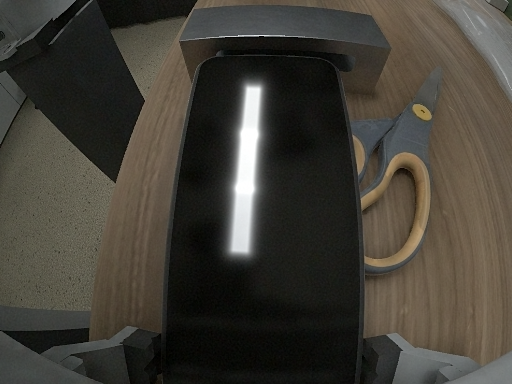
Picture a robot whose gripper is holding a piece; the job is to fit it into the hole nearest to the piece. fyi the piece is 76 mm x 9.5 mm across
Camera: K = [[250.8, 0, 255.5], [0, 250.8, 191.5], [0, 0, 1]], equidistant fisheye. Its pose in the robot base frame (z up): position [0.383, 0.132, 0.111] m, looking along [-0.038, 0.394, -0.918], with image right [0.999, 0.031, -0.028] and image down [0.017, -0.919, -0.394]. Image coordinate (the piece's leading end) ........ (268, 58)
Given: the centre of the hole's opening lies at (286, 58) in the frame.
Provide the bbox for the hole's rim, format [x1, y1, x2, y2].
[217, 49, 355, 71]

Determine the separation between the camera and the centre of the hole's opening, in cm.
14.7 cm

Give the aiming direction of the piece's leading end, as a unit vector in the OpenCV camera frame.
[0.03, -0.95, 0.32]

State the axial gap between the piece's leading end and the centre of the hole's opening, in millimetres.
3.4 mm

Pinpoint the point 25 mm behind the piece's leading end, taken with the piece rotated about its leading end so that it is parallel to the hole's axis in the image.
(267, 89)

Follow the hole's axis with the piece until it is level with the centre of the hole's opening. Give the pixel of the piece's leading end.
(267, 55)

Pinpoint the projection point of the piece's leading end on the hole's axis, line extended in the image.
(287, 62)

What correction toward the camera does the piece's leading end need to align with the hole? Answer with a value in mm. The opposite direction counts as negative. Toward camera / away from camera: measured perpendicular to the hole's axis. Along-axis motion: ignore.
-2.9

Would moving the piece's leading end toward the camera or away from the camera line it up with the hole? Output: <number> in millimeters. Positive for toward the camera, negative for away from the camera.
-2.9

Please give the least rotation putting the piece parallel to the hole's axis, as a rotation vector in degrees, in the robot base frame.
[-5, 0, 0]

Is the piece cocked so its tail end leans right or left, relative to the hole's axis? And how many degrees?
0 deg

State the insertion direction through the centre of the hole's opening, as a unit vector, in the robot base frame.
[0.00, 1.00, 0.00]

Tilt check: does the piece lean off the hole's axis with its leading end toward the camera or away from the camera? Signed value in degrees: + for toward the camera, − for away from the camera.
5

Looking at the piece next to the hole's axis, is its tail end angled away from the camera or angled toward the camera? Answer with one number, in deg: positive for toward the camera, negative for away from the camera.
-5

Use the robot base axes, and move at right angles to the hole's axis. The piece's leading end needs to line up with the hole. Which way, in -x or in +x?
+x
